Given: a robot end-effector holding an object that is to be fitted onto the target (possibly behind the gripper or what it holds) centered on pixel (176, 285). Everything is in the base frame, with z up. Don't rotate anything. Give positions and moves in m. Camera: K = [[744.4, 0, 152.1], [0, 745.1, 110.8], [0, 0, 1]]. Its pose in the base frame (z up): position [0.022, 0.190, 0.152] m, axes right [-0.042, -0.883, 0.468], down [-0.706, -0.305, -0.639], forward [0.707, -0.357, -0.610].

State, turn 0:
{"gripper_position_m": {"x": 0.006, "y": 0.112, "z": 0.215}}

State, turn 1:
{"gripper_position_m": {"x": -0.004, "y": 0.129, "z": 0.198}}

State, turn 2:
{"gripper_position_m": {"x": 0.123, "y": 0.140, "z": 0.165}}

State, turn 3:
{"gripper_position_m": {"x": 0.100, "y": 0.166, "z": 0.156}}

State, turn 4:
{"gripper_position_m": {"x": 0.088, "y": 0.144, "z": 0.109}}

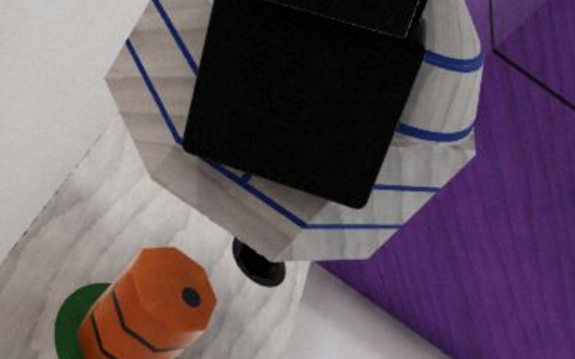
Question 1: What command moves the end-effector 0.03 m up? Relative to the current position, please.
{"x": 0.000, "y": 0.000, "z": 0.030}
